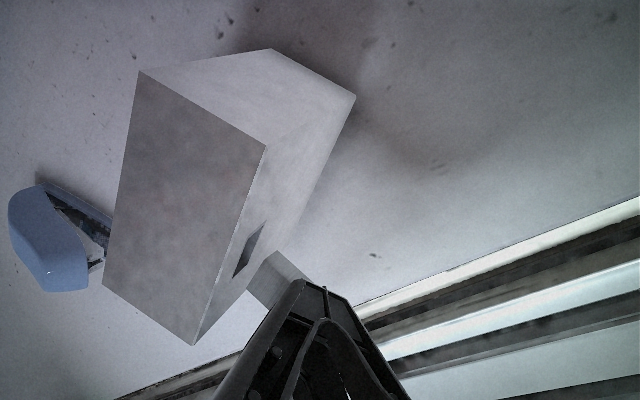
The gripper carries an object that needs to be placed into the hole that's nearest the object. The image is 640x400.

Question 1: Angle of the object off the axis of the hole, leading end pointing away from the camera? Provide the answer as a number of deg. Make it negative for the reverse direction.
0.7
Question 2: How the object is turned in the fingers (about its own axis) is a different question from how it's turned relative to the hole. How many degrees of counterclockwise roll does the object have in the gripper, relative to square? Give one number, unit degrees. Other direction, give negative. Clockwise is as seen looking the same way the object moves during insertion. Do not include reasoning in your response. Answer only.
6.6
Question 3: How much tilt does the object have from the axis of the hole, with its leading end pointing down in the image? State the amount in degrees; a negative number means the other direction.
-9.5
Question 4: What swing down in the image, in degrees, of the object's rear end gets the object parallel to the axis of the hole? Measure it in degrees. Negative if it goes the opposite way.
-9.5
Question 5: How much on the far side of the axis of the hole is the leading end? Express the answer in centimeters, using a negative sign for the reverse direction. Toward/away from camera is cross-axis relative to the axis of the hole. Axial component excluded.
-0.02
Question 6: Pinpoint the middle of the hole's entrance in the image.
[247, 252]
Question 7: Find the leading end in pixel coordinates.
[260, 269]
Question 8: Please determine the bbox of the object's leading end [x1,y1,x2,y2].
[244, 249, 277, 289]
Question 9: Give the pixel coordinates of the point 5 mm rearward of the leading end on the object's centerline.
[274, 282]
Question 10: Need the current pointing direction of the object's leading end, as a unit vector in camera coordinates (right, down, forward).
[-0.75, -0.64, 0.19]
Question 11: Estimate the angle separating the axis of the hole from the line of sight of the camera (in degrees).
77.1
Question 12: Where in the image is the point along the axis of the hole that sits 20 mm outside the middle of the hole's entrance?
[309, 292]
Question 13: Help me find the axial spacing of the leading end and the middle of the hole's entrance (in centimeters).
0.58
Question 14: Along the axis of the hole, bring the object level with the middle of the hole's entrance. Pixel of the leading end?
[243, 258]
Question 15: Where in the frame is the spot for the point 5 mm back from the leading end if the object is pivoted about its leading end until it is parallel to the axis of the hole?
[276, 279]
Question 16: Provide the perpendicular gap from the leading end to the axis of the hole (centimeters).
0.19
